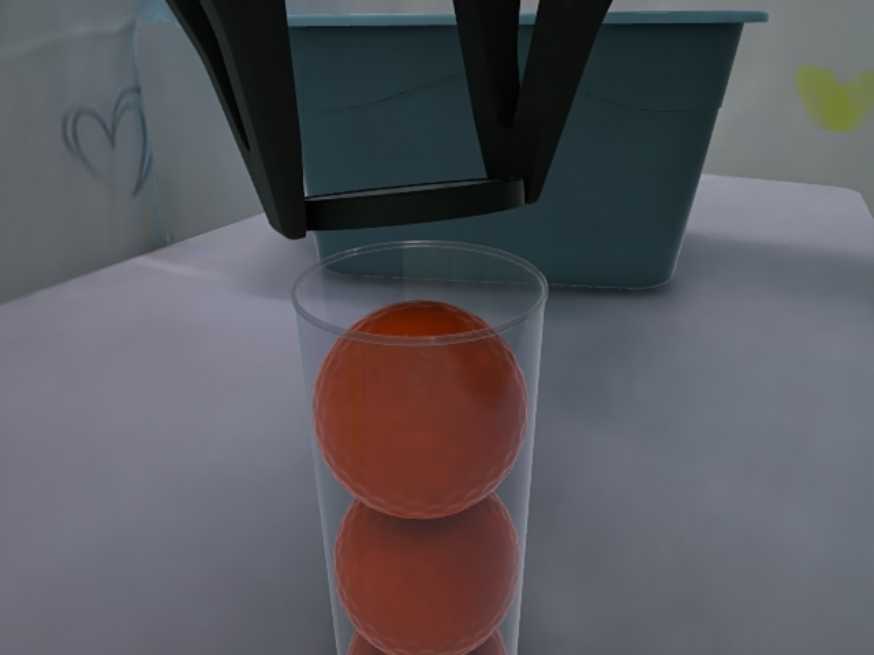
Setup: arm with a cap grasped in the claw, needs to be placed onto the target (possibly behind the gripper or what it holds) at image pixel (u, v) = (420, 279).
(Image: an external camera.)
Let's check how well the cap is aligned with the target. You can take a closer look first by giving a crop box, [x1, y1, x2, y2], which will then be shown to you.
[220, 80, 640, 500]
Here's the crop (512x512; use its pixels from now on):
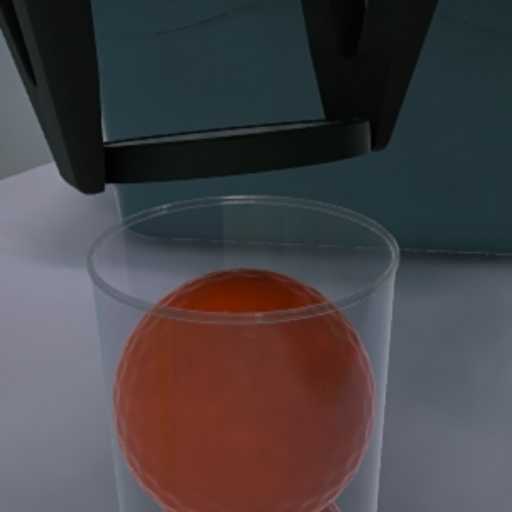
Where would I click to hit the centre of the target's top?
(243, 243)
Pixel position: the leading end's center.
(226, 163)
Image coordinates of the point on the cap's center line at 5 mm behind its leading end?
(222, 132)
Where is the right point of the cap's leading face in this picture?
(368, 148)
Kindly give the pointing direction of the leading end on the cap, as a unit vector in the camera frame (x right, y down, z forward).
[0.10, 0.96, 0.26]
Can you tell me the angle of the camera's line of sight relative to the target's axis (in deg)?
68°
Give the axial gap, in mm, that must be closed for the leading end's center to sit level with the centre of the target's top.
8 mm
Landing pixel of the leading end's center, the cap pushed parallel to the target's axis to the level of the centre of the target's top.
(227, 208)
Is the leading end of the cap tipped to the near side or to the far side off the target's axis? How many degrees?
near side, 12°
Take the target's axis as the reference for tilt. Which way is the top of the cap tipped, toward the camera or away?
away
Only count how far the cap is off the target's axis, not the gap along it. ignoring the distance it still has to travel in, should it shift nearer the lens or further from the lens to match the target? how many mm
nearer the lens, 16 mm
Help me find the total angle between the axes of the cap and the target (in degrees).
13°
